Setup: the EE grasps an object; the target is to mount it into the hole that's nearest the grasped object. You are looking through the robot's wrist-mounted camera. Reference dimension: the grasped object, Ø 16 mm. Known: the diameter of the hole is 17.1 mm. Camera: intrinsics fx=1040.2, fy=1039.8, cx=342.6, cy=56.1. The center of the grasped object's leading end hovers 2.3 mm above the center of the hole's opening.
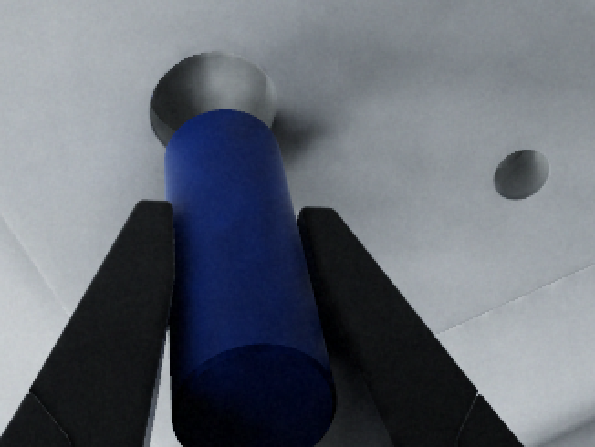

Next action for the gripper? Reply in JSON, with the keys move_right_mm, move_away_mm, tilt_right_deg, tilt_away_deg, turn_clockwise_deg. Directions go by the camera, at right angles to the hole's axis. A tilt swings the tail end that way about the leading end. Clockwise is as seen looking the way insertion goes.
{"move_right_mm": 0.4, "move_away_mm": -6.7, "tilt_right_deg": 3, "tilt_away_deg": 2, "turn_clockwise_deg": 0}
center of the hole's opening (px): (214, 109)
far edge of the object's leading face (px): (234, 206)
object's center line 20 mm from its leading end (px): (233, 241)
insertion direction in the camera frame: [-0.22, -0.43, 0.88]
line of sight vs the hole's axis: 29°
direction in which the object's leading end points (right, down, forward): [-0.17, -0.41, 0.90]
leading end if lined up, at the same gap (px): (215, 117)
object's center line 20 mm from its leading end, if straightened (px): (242, 243)
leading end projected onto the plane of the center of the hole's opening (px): (220, 150)
